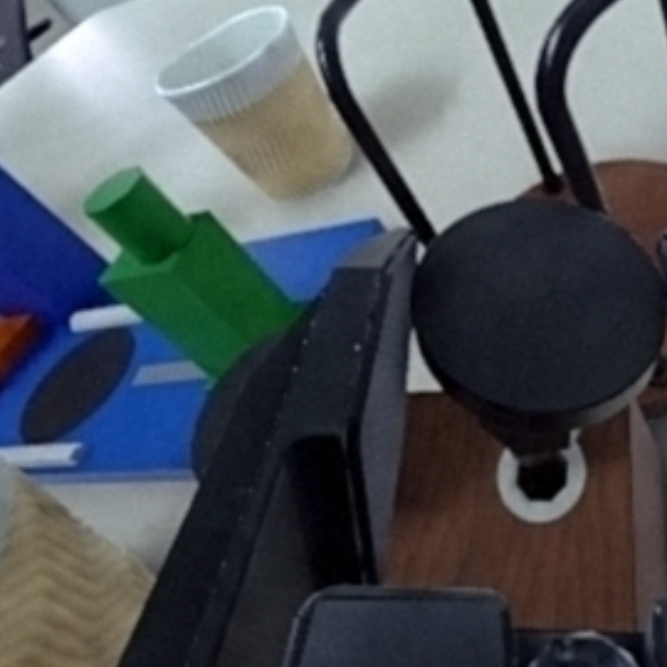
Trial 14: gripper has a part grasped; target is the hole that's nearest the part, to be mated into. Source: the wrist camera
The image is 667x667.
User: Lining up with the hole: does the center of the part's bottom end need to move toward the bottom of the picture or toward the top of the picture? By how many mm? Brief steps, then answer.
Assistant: Lower end at [529, 449], hole at [540, 471]
Gap along the axis ≈ 6.8 mm
Pushed straight in, it lands at [538, 463]
Its miss has a component of 8.4 px toward the top of the picture
Scale that way ≈ 4.65 px/mm
Offset = 8.4 / 4.65 = 1.8 mm
Final answer: 1.8 mm down

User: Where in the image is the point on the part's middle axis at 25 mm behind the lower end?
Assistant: [531, 392]

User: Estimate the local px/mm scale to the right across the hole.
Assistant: 4.4

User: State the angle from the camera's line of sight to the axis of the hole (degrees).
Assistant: 28

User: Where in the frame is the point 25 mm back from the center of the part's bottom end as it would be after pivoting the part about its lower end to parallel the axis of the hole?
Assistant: [488, 391]
